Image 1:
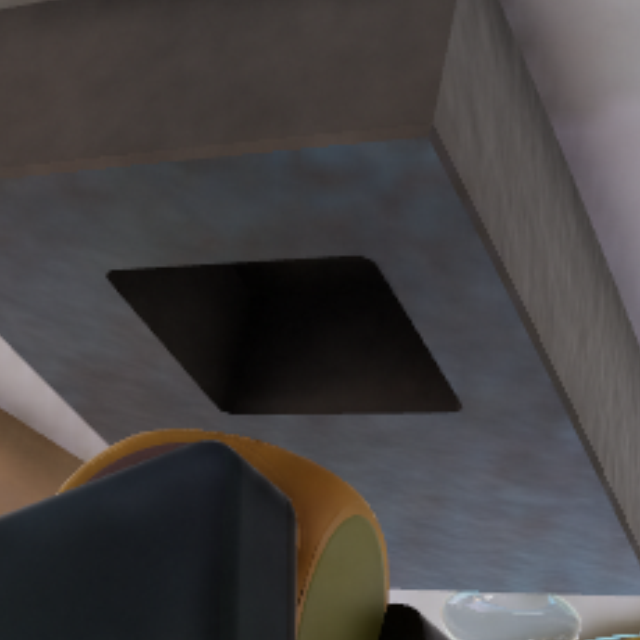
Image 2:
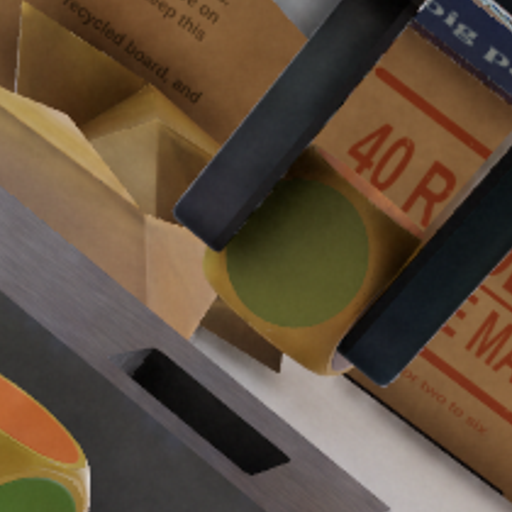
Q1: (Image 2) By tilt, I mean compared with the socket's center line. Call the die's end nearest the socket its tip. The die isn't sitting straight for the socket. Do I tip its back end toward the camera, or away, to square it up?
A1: Toward
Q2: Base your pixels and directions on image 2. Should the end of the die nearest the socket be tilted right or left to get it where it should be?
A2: right
